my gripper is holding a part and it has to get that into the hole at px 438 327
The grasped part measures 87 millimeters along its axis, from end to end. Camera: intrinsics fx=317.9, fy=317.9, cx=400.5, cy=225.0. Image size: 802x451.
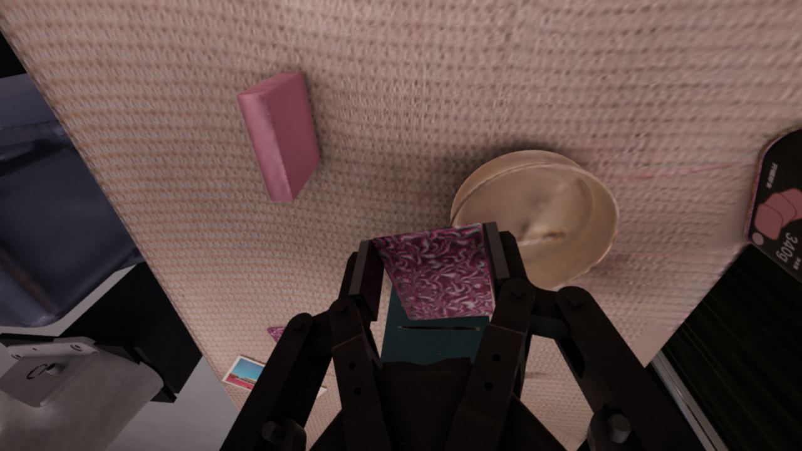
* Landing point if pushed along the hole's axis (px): [450, 350]
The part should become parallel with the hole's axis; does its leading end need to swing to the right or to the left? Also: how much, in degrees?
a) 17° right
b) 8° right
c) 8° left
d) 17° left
c
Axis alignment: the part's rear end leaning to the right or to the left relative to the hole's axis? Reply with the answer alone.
Left
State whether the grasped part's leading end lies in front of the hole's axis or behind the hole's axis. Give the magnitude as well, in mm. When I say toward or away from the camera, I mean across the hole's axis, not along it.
In front, 20 mm
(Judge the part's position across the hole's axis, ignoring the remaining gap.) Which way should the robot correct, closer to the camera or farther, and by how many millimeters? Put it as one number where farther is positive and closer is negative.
+20 mm
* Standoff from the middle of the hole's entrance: 39 mm
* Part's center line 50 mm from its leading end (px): [437, 274]
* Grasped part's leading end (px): [450, 317]
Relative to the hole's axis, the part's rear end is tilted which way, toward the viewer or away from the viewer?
Toward
